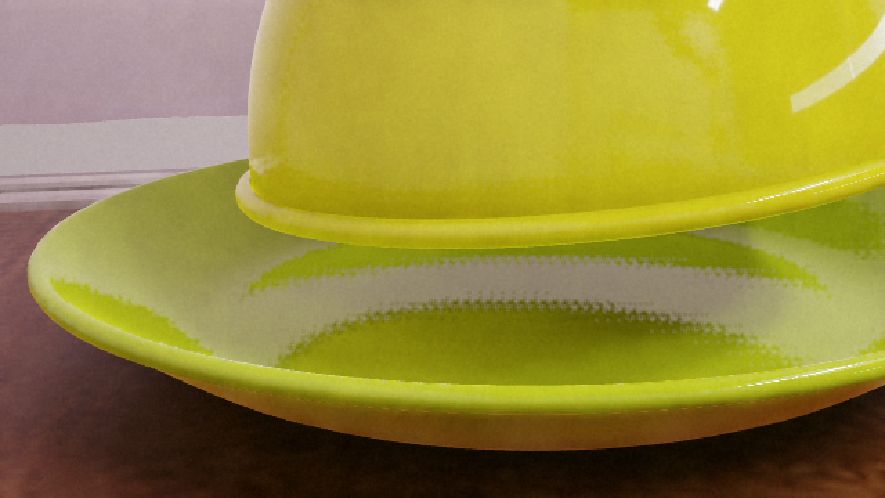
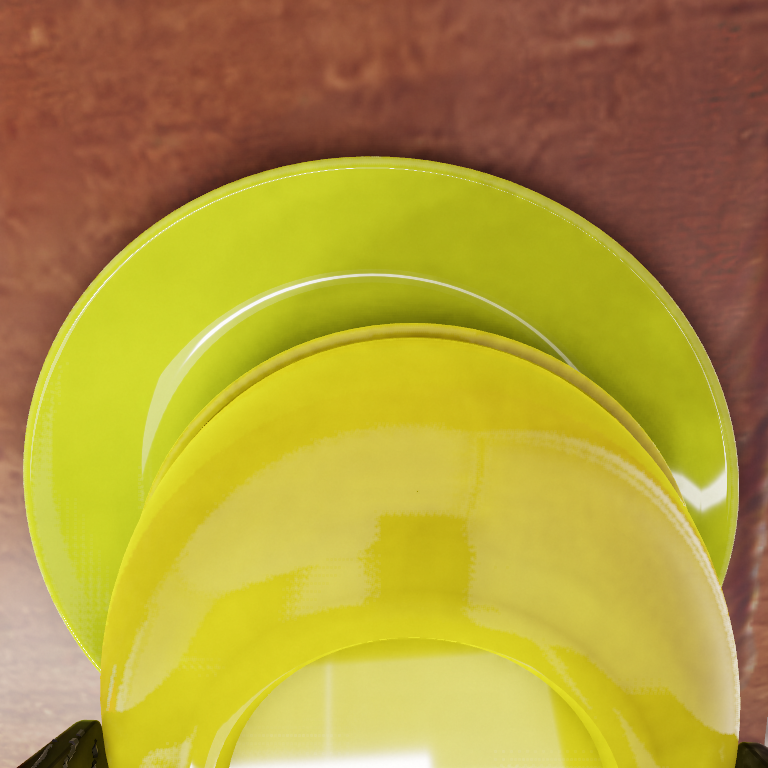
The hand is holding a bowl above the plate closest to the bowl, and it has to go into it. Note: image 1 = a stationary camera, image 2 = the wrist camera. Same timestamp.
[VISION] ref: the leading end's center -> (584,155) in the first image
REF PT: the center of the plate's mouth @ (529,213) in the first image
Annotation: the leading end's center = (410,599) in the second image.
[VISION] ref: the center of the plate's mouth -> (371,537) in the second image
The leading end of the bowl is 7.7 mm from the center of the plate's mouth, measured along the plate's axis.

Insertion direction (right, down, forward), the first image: [0.03, 0.97, 0.26]
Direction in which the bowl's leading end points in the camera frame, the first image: [0.12, 0.96, 0.25]
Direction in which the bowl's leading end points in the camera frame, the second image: [0.04, -0.18, 0.98]
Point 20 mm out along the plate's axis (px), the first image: (528,90)
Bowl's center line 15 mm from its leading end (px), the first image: (576,66)
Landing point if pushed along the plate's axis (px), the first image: (584,200)
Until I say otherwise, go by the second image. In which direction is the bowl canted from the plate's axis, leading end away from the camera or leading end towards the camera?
Away
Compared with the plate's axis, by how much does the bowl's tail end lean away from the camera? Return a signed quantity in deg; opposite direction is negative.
-5
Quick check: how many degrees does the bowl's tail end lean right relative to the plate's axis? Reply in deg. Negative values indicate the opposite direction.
0
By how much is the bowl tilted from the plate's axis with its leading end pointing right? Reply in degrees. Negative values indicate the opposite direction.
0
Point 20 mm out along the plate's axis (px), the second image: (364,597)
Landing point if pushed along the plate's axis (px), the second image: (410,577)
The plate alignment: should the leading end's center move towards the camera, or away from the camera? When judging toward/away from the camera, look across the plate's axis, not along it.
Towards
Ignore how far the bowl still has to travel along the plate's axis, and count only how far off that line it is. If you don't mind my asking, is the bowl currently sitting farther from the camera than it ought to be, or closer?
farther
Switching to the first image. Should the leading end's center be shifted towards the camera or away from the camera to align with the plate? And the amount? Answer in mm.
9 mm towards
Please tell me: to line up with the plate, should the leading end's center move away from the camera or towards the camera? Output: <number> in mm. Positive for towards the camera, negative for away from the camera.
9
